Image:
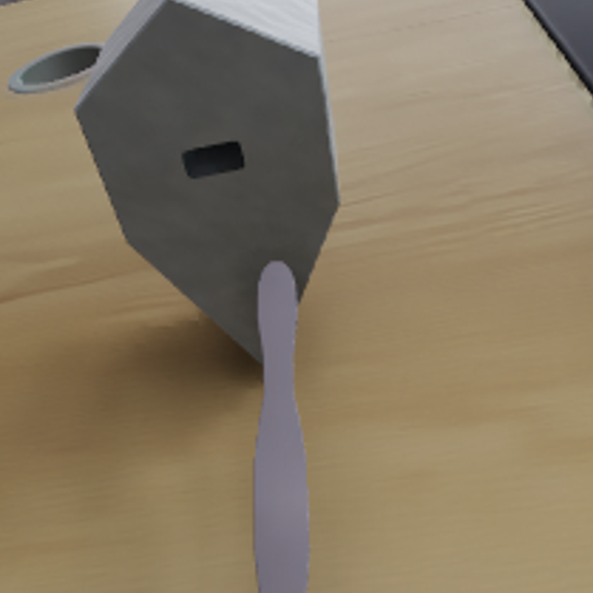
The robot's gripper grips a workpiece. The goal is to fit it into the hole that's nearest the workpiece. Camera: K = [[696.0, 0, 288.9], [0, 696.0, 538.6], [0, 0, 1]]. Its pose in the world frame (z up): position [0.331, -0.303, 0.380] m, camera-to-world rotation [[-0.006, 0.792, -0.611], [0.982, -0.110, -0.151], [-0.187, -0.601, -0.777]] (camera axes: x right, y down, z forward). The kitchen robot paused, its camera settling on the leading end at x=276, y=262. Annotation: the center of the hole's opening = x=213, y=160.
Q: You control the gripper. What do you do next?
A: Swing the workpiece's tail end 3.2 deg left and 11.1 deg towards the camera, pivoting on its leading end. Twist it 9.0 deg counterclockwise, as seen from its tail end. Move the workpiece 15.0 mm left and 10.2 mm towards the camera. Then push it straight in.

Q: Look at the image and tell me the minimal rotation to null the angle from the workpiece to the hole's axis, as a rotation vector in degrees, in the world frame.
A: [0, -11, 1]

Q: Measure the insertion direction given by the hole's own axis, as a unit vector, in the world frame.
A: [-1.00, 0.00, 0.00]

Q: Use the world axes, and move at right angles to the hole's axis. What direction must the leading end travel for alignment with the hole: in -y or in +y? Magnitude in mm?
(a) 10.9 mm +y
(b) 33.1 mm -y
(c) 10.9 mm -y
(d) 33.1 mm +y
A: c

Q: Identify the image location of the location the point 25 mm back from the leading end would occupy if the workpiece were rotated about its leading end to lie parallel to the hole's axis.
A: x=273, y=335

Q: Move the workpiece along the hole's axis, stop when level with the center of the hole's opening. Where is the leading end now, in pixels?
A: x=277, y=216
